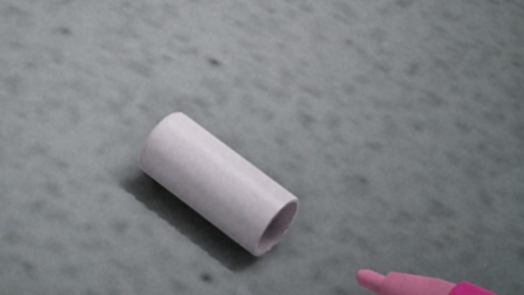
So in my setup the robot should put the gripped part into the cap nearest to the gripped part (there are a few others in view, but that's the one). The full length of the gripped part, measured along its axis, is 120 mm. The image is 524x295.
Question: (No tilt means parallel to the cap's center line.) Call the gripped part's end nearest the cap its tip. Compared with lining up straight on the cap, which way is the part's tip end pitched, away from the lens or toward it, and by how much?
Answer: Away from the lens, 7°
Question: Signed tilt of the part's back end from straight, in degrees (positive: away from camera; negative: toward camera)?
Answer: -7°
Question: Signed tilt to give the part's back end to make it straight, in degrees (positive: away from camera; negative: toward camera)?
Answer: +7°
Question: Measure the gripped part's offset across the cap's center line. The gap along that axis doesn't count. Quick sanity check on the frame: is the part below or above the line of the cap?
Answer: Above
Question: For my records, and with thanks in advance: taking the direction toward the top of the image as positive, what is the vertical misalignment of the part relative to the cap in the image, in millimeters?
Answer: +2.4 mm
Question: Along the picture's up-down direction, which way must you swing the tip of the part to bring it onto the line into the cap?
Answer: Upward
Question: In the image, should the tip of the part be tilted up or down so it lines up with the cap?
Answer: up
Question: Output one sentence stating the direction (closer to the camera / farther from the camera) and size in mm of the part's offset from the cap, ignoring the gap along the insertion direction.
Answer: The part is 6.2 mm closer to the camera.
